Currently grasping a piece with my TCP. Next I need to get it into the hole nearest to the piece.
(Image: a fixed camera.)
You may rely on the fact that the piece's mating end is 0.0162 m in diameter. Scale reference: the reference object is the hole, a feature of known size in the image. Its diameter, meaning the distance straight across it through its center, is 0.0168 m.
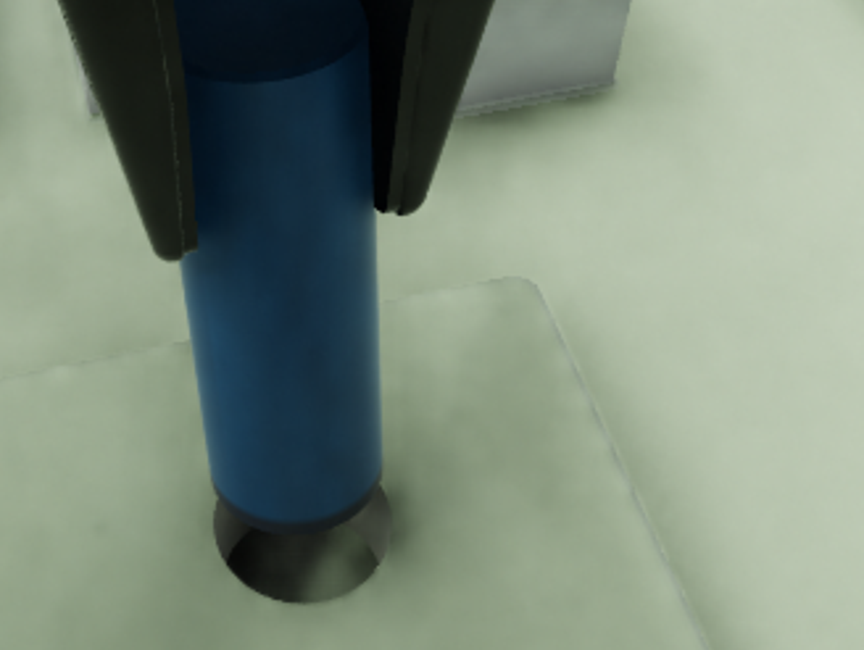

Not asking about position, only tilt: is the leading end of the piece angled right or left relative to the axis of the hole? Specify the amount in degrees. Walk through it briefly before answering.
Leading end at (296, 467)
30 mm back along its center line: (277, 223)
If it were straight, that would be at (296, 262)
The difference has a component of 19.9 px left
At about 12.7 px/mm, that's 19.9 / 12.7 = 1.6 mm
Its top leans asin(1.6 / 30) = 3° that way, so its leading end points right
So: Right, 3 degrees
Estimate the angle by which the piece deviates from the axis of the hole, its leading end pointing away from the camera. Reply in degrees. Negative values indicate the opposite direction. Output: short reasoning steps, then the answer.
Leading end at (296, 467)
30 mm back along its center line: (277, 223)
If it were straight, that would be at (296, 262)
The difference has a component of 42.7 px farther from the camera
At about 9.69 px/mm, that's 42.7 / 9.69 = 4.4 mm
Its top leans asin(4.4 / 30) = 8° that way, so its leading end points closer to the camera
So: -8
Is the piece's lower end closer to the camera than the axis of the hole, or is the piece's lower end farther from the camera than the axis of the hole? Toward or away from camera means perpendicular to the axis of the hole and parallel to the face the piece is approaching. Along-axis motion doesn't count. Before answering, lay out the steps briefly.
Leading end at (296, 467), hole at (302, 519)
Gap along the axis ≈ 6.2 mm
Pushed straight in, it lands at (296, 501)
Its miss has a component of 18.2 px farther from the camera
Scale that way ≈ 9.29 px/mm
Offset = 18.2 / 9.29 = 2.0 mm
So: Farther
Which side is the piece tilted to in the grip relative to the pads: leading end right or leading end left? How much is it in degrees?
0 degrees
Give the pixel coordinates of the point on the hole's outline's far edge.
(302, 443)
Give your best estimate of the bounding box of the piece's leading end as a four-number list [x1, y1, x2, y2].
[210, 403, 383, 538]
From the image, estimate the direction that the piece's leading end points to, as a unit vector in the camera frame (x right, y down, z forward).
[0.06, 0.78, 0.63]
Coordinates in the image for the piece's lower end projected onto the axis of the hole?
(302, 486)
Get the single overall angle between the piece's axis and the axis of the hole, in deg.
9 degrees
